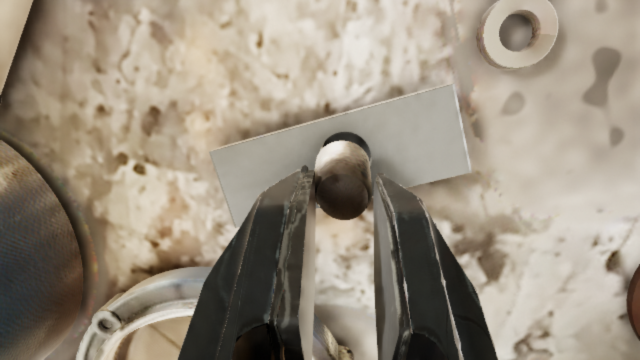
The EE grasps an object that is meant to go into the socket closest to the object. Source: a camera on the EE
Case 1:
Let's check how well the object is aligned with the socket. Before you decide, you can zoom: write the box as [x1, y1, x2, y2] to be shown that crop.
[290, 90, 410, 210]
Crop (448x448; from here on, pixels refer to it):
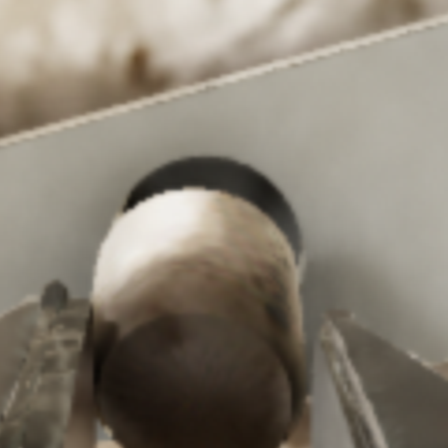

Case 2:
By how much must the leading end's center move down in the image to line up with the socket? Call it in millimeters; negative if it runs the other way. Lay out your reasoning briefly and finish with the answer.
Leading end at (196, 283), socket at (206, 260)
Gap along the axis ≈ 9.2 mm
Pushed straight in, it lands at (201, 262)
Its miss has a component of 2.3 px down in the image
Scale that way ≈ 11.12 px/mm
Offset = 2.3 / 11.12 = 0.2 mm
Answer: -0.2

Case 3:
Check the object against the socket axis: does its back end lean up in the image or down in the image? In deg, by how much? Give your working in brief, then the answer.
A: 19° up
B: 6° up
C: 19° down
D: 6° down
Leading end at (196, 283)
10 mm back along its center line: (194, 350)
If it were straight, that would be at (190, 309)
The difference has a component of 42.4 px down in the image
At about 12.9 px/mm, that's 42.4 / 12.9 = 3.3 mm
Its back end leans asin(3.3 / 10) = 19° that way, so its leading end points up in the image
Answer: C
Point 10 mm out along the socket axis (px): (201, 282)
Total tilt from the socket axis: 19°
